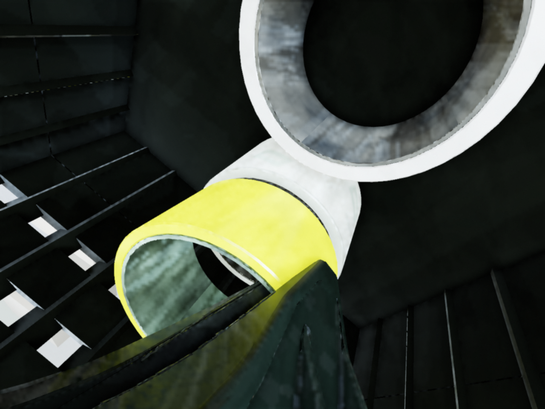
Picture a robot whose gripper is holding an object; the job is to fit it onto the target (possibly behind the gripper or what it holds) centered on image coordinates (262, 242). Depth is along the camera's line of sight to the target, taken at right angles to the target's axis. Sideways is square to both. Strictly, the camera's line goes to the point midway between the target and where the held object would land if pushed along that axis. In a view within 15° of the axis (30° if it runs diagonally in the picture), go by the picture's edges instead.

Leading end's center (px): [252, 258]
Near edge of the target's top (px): [301, 188]
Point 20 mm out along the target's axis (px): [245, 266]
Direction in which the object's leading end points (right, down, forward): [0.36, -0.40, 0.85]
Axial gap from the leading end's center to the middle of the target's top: 12.5 mm
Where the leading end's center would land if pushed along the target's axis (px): [263, 243]
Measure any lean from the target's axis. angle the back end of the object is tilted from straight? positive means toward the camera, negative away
+9°
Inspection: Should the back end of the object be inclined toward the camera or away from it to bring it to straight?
The back end should be inclined 9° away from the camera.
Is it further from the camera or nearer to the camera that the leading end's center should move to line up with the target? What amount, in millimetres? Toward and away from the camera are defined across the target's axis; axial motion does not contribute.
0.6 mm nearer
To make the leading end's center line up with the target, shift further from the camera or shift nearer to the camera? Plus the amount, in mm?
0.6 mm nearer
